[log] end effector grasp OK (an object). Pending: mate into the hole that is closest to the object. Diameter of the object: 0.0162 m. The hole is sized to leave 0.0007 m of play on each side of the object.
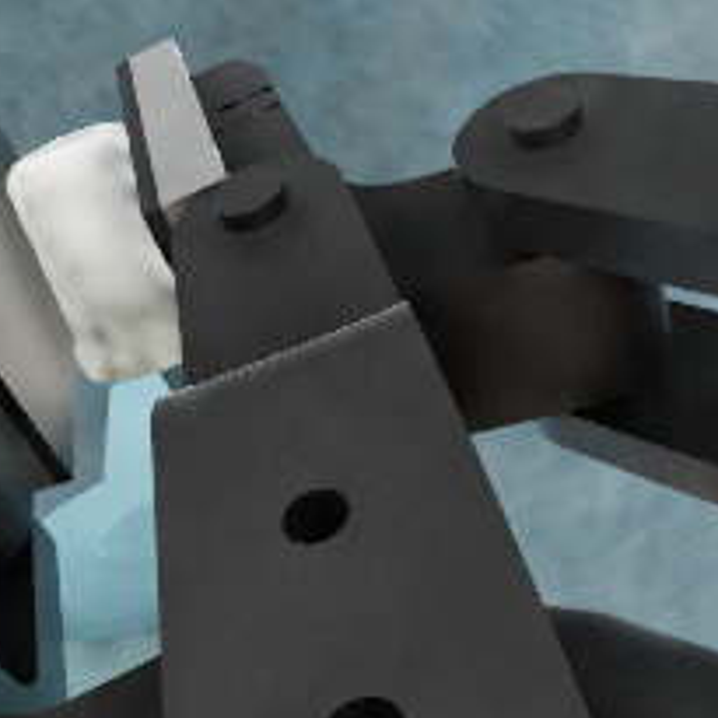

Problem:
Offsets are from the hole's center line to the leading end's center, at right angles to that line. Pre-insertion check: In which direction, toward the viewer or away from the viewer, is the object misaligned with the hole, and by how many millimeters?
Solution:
Toward the viewer, 9.5 mm
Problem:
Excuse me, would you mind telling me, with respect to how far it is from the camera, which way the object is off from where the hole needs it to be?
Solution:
Too near the camera
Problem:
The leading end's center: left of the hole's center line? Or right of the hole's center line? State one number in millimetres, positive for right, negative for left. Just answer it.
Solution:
7.3
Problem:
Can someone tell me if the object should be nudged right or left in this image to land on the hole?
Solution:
It should be nudged left.
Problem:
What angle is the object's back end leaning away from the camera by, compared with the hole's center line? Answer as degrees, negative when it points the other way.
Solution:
-10.4
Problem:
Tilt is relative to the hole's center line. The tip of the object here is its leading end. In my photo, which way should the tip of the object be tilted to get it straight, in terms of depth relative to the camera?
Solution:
Toward the camera
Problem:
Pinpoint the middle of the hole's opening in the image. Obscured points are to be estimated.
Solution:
[168, 520]
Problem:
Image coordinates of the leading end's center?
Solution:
[155, 340]
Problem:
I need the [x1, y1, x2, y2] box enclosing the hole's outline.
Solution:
[99, 482, 237, 561]
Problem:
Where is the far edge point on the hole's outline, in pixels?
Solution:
[158, 496]
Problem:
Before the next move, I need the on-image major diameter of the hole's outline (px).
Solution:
148 px
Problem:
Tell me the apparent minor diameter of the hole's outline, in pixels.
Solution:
55 px
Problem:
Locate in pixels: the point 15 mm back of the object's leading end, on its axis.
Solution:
[96, 217]
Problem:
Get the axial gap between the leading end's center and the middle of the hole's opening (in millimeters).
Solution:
23.5 mm
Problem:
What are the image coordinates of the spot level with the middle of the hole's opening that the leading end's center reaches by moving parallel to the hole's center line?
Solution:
[240, 523]
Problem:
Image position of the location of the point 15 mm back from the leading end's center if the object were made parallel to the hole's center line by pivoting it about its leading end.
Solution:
[97, 212]
